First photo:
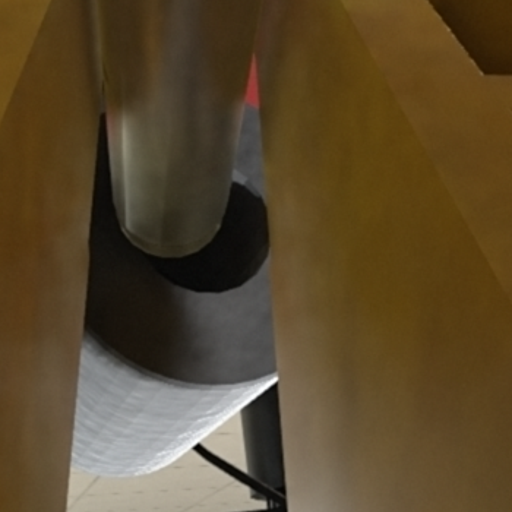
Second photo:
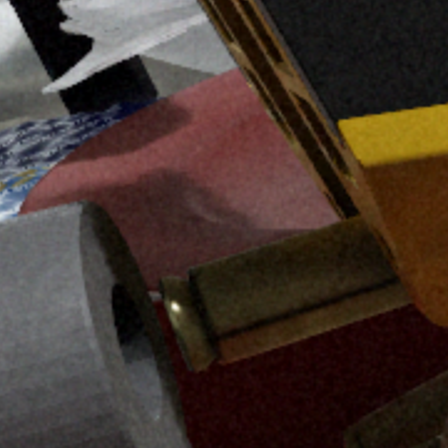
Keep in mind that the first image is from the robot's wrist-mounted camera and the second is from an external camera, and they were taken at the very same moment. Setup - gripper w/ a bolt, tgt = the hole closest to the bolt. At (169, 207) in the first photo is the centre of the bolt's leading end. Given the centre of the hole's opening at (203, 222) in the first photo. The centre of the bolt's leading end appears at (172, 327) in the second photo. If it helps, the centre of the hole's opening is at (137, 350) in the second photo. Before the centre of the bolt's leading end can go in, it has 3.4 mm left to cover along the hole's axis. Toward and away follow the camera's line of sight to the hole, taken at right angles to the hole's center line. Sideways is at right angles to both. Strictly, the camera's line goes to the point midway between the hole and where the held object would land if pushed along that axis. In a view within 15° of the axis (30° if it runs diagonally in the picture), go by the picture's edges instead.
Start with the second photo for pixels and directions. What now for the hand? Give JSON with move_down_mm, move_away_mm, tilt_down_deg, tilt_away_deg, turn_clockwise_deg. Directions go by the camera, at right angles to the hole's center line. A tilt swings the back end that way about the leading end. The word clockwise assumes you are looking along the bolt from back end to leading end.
{"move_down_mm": 1.4, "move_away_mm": -4.1, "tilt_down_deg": 3, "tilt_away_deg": -11, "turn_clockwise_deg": 0}
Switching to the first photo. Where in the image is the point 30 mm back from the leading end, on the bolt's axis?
(177, 40)
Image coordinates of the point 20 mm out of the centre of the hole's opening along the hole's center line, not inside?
(259, 133)
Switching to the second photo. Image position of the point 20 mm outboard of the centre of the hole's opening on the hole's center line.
(323, 301)
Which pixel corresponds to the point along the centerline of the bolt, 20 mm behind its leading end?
(349, 270)
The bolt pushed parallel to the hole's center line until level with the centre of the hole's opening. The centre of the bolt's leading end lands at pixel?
(141, 335)
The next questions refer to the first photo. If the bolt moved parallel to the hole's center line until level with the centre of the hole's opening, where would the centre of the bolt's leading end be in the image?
(162, 220)
